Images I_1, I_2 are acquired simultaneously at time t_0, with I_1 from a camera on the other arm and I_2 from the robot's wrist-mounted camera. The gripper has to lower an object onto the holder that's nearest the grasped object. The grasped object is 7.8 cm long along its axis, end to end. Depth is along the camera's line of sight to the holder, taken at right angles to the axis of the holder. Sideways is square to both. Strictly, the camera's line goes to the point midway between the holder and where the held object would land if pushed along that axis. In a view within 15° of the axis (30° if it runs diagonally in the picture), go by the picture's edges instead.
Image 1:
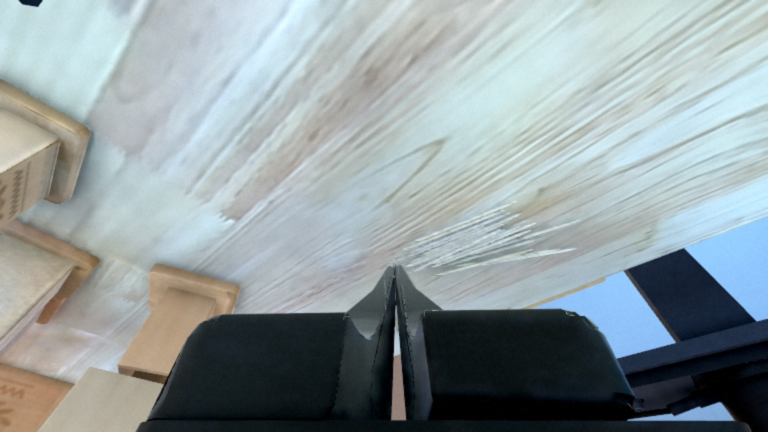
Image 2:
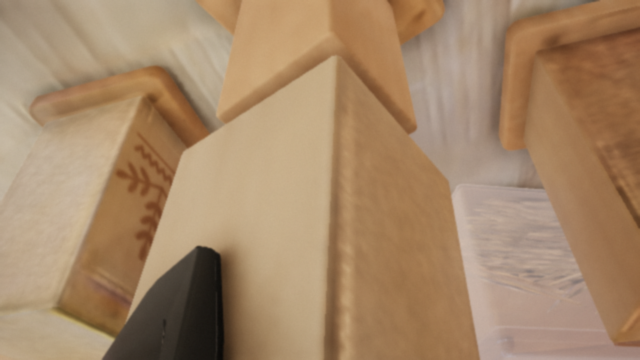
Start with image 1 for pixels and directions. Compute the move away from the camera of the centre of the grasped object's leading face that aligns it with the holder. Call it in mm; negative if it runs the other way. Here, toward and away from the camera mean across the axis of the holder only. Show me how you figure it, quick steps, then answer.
Image 1: leading end at (133, 390), holder at (148, 379)
Image 2: leading end at (318, 167), holder at (318, 124)
Let g be the gap along the axis, d the offset away from image 1's camera, and s the offset to the right in image 1
s ≈ -4.4 mm
In image 1 it looks 6.5 mm out along the axis: 0.96 g + 0.3 d = 6.5
In image 2 it looks -0.1 mm across the axis (right is positive): 0.49 d + 0.87 s = -0.1
Solving: g = 4.4 mm, d = 7.6 mm
Answer: -7.6

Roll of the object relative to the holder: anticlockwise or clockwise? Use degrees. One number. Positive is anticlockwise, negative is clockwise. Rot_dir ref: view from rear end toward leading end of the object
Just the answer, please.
-1

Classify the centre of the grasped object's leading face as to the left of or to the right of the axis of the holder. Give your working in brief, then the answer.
Leading end at (133, 390), holder at (148, 379)
Gap along the axis ≈ 4.5 mm
Pushed straight on, it lands at (138, 382)
Its miss has a component of 8.4 px to the left
Scale that way ≈ 1.92 px/mm
Offset = 8.4 / 1.92 = 4.4 mm
Answer: left

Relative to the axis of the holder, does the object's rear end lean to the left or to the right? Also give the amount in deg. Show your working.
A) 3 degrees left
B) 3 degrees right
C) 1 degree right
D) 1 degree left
Leading end at (133, 390)
10 mm back along its center line: (121, 409)
If it were straight, that would be at (122, 409)
The difference has a component of 1.2 px to the left
At about 2.07 px/mm, that's 1.2 / 2.07 = 0.6 mm
Its rear end leans asin(0.6 / 10) = 3° that way, so its leading end points to the right
Answer: A
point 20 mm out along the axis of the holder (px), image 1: (126, 419)
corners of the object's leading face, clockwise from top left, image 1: (88, 365), (174, 386), (170, 410), (95, 394)
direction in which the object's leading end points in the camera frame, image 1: [0.06, -0.62, 0.78]
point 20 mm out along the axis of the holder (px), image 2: (318, 199)
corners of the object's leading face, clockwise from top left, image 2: (179, 152), (337, 51), (451, 181), (306, 236)
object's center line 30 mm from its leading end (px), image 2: (309, 297)
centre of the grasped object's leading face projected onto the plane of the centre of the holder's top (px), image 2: (318, 152)

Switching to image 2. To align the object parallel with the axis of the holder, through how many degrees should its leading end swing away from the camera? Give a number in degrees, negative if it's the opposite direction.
2
